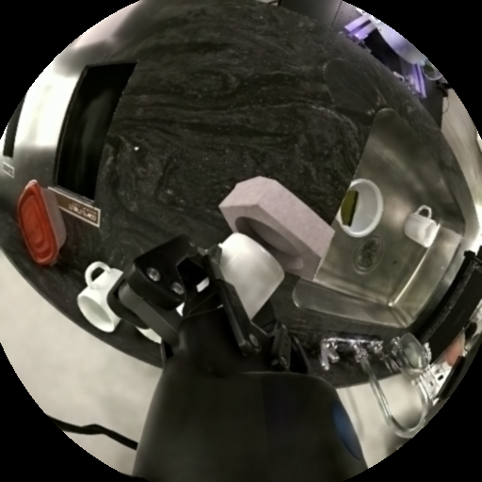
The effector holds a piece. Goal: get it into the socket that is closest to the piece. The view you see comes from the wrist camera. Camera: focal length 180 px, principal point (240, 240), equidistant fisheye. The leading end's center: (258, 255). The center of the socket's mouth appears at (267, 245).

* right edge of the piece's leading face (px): (283, 277)
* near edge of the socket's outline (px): (277, 231)
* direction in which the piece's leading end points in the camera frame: [0.66, -0.71, 0.26]
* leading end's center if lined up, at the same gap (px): (263, 250)
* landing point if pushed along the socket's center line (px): (261, 251)
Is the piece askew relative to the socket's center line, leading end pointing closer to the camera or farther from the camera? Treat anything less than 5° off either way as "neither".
neither
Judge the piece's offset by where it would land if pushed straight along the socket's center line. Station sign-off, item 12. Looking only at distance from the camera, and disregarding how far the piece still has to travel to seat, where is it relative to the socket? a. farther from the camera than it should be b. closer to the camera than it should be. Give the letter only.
a
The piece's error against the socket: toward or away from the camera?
Away
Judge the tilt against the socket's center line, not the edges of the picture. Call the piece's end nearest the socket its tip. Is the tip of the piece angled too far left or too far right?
Too far right
